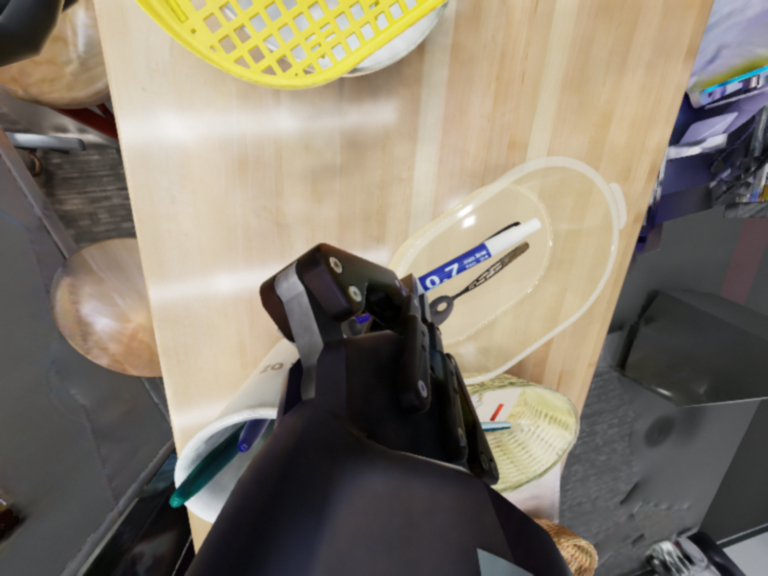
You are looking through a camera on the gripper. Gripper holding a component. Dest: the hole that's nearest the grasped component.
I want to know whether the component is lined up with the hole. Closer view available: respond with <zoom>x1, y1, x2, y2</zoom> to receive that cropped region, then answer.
<zoom>300, 270, 400, 370</zoom>
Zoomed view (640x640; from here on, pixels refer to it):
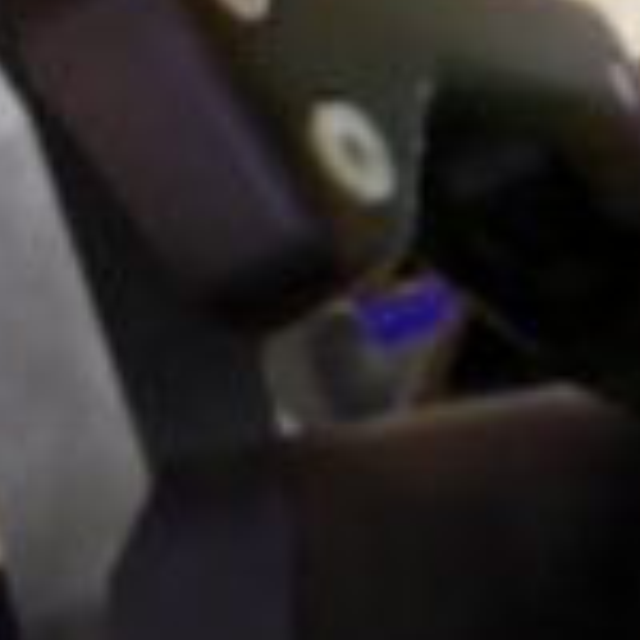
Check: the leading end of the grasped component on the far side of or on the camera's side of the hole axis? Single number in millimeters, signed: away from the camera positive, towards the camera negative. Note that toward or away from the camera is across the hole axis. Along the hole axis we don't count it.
-1.8
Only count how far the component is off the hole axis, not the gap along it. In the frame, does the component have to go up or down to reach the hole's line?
It has to go down in the frame.
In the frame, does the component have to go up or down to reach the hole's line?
It has to go down in the frame.
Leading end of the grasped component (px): (376, 310)
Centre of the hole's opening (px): (356, 369)
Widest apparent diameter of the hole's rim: 127 px
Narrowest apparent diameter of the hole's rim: 67 px
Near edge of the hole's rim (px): (325, 385)
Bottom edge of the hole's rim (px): (383, 427)
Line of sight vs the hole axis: 58°
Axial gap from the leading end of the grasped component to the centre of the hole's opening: 7.1 mm
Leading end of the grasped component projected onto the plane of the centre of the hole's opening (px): (331, 332)
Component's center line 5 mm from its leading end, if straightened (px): (409, 295)
